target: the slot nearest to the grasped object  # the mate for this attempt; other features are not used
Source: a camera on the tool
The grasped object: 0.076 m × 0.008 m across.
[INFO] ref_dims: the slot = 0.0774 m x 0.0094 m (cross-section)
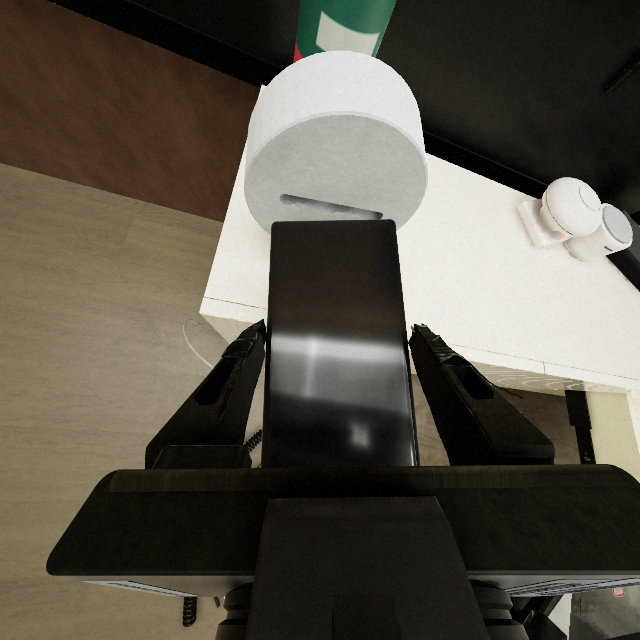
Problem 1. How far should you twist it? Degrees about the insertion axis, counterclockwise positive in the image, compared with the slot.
-16
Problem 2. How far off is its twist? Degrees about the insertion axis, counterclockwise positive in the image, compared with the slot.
+16
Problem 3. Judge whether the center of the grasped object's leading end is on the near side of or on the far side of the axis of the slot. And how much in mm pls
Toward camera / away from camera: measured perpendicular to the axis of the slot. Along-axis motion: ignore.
near side, 17.9 mm
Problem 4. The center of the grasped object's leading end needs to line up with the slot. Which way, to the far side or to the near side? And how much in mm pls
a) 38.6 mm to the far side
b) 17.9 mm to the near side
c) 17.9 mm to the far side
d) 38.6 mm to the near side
c
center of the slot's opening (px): (333, 208)
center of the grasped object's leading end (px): (333, 221)
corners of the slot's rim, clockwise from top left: (280, 192), (385, 213), (378, 221), (278, 203)
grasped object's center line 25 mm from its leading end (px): (334, 258)
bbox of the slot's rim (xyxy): [278, 192, 385, 221]
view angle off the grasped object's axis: 53°
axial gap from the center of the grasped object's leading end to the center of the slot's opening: 24.0 mm
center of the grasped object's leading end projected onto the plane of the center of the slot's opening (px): (332, 188)
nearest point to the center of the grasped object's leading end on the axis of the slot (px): (334, 238)
